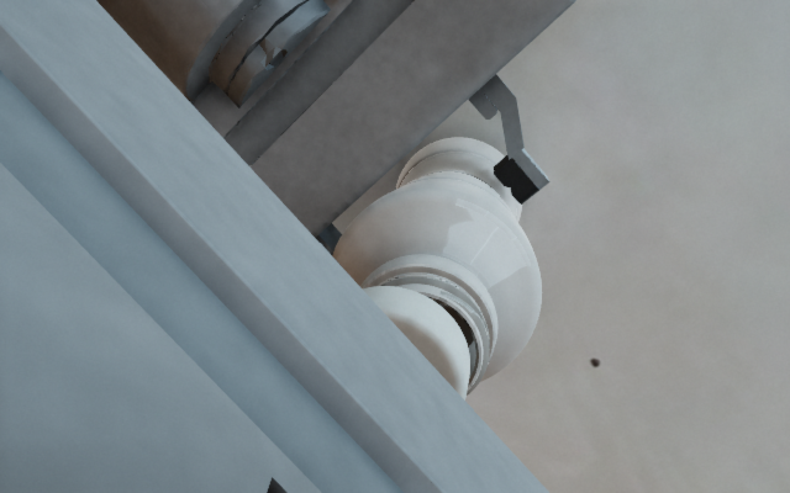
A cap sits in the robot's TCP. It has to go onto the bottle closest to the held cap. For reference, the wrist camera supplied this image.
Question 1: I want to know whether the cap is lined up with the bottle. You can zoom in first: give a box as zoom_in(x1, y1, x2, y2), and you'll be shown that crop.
zoom_in(250, 200, 530, 480)
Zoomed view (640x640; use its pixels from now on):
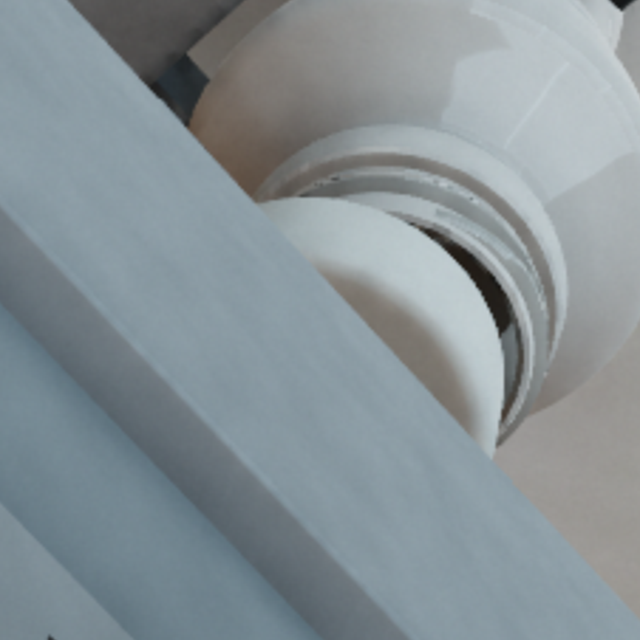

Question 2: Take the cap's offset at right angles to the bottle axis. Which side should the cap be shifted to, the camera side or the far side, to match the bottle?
The camera side, 2.0 mm.

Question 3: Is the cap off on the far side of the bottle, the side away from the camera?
Yes

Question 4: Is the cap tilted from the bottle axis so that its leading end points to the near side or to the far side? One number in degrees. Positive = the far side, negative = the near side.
0

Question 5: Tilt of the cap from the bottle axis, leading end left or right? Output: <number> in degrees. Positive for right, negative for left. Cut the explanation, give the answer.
+1

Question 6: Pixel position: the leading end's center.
(321, 365)

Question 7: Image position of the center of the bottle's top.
(377, 351)

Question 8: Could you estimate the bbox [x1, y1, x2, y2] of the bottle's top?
[226, 207, 534, 485]

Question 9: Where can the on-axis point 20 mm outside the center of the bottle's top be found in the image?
(349, 450)

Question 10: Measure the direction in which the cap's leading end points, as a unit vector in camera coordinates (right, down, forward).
[0.18, -0.29, 0.94]

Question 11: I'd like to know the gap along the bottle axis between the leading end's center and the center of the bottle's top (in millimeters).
3.2 mm

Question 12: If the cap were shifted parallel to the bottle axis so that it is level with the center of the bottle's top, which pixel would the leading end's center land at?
(326, 351)
